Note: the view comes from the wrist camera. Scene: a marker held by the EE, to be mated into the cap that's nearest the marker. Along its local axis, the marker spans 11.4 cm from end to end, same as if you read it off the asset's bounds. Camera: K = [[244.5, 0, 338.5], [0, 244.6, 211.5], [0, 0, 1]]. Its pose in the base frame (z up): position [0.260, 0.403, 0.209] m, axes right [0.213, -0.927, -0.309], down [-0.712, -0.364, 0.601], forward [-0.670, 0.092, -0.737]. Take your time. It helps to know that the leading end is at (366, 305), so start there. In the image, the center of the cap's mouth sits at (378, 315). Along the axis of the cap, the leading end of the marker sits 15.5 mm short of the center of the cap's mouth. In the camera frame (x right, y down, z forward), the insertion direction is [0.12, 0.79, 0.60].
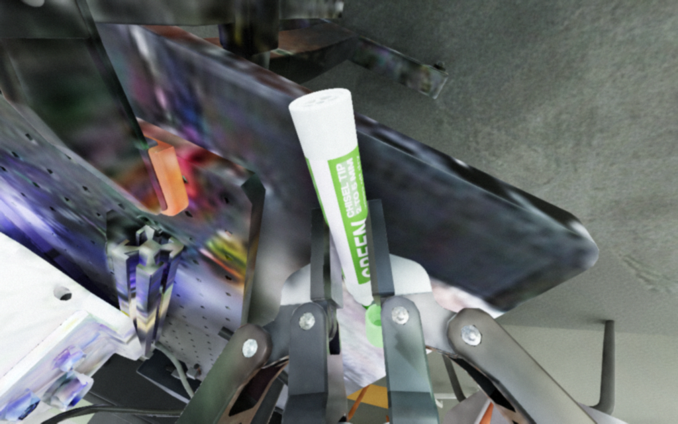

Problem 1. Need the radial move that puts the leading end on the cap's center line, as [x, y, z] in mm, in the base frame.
[2.0, -5.5, -4.5]

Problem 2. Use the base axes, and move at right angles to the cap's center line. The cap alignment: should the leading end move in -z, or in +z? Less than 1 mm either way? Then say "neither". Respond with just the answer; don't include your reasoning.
-z

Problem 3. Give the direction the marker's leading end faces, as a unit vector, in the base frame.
[-0.91, -0.40, -0.05]

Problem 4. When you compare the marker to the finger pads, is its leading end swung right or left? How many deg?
0°

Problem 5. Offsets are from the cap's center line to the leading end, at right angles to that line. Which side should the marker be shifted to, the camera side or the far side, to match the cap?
The far side, 3 mm.

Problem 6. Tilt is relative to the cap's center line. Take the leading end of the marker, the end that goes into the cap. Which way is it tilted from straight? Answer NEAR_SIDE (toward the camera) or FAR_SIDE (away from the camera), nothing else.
FAR_SIDE

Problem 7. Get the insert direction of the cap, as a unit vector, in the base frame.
[-0.94, -0.34, 0.00]

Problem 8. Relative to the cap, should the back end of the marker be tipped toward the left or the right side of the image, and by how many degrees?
Toward the right side, 4 degrees

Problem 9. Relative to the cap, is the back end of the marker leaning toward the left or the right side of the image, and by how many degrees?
Toward the left side, 4 degrees
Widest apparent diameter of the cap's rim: 22 px
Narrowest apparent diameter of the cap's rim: 20 px
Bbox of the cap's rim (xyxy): [368, 305, 390, 326]
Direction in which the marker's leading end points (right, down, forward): [0.20, 0.76, 0.61]
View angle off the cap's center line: 30°
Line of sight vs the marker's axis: 30°
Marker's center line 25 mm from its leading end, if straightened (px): (364, 278)
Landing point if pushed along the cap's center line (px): (368, 320)
